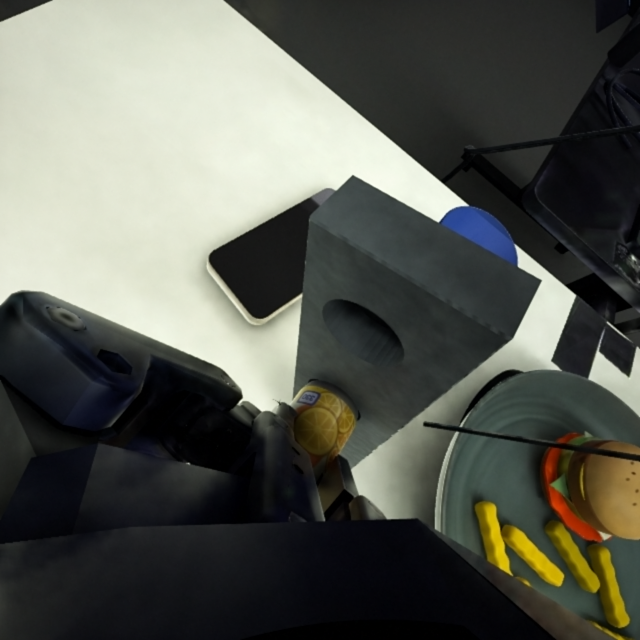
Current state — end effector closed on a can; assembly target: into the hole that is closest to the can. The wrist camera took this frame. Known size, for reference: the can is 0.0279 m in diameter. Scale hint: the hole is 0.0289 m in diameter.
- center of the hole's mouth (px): (333, 400)
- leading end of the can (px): (331, 402)
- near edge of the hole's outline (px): (340, 391)
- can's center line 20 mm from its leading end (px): (307, 437)
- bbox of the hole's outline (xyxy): [308, 378, 360, 420]
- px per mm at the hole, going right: 2.2
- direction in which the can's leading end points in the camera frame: [0.50, -0.57, 0.65]
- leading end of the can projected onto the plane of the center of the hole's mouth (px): (336, 396)

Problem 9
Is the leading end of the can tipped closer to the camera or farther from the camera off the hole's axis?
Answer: farther

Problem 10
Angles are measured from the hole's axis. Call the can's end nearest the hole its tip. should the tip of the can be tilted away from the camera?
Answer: no

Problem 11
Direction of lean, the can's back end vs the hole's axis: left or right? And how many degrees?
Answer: right, 2°

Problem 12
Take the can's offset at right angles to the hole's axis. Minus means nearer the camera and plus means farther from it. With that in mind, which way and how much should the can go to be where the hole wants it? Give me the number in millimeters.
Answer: +6.5 mm

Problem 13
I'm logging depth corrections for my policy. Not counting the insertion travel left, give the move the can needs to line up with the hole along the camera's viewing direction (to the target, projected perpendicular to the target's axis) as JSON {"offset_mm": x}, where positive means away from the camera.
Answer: {"offset_mm": 6.5}
